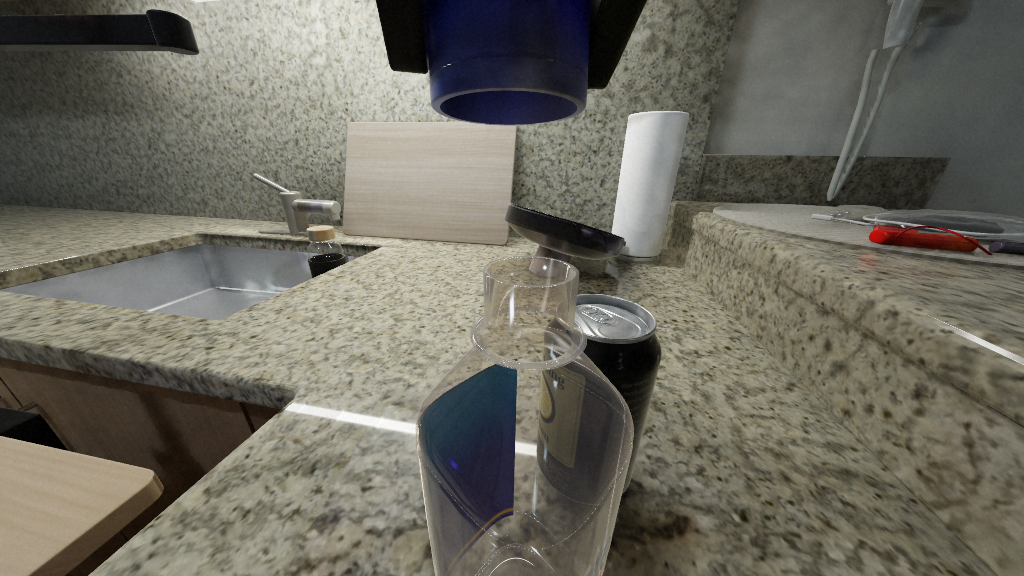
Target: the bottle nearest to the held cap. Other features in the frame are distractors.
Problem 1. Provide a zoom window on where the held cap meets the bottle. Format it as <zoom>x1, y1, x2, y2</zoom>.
<zoom>240, 0, 740, 500</zoom>
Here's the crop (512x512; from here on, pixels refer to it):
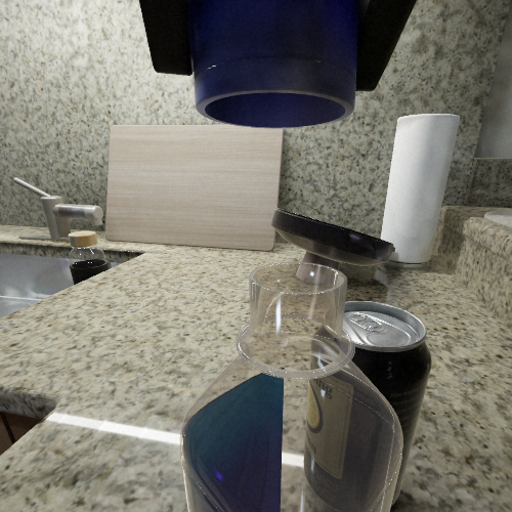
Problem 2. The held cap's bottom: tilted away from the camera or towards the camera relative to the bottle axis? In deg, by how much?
5° towards
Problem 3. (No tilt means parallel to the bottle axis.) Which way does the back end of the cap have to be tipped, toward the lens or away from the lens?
Toward the lens
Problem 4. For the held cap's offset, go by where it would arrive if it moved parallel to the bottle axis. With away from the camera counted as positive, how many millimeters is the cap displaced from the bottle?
-5.5 mm
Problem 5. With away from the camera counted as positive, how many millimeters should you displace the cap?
5.5 mm
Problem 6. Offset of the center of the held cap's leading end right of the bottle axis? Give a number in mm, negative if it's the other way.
-6.1
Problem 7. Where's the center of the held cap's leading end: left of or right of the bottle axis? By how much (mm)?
6.1 mm left
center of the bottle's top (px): (297, 276)
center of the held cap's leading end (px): (275, 113)
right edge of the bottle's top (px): (347, 277)
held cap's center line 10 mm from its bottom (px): (275, 53)
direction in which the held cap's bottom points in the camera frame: [0.00, 0.95, 0.30]
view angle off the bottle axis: 70°
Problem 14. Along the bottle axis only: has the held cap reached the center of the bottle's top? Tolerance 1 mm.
no
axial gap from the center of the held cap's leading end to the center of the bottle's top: 35.9 mm
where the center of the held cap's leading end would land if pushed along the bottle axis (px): (273, 283)
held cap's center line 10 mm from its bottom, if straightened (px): (275, 52)
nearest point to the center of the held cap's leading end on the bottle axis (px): (304, 117)
